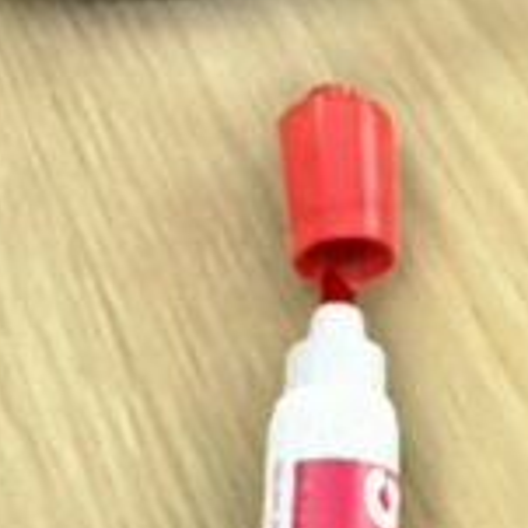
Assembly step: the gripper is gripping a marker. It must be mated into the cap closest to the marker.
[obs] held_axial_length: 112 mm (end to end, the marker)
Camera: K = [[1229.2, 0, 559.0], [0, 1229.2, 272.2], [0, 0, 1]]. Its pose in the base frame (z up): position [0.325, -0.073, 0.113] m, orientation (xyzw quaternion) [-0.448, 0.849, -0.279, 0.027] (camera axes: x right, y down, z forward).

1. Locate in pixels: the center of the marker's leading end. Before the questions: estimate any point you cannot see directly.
[333, 274]

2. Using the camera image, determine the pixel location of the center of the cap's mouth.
[344, 261]

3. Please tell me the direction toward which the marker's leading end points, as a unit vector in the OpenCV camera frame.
[-0.07, -0.85, 0.52]

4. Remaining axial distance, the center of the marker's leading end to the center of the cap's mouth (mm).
3 mm

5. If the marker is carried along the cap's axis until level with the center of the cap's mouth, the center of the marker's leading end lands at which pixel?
[332, 253]

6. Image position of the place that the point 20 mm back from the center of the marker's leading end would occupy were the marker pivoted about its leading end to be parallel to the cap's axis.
[342, 405]

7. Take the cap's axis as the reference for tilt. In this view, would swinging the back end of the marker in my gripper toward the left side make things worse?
Yes

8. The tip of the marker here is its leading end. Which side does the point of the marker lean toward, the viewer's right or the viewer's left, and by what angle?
The viewer's right, 4.6°

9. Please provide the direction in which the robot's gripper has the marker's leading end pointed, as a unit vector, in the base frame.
[0.83, -0.56, -0.03]

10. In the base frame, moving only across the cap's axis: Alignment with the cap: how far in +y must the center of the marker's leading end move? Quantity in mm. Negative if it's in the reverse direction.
-2

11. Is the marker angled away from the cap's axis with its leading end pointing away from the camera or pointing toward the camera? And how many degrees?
2.0° away

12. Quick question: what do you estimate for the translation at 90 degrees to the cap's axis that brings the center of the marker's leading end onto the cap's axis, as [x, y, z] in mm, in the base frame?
[-0.9, -1.5, -2.3]

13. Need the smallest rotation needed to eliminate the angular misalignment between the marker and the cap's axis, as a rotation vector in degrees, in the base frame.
[-1, -1, 5]

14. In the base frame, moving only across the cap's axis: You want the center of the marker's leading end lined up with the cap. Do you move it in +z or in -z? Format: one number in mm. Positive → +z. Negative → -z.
-2

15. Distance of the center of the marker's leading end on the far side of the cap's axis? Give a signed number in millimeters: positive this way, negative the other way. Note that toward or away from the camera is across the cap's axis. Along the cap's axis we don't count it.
-2
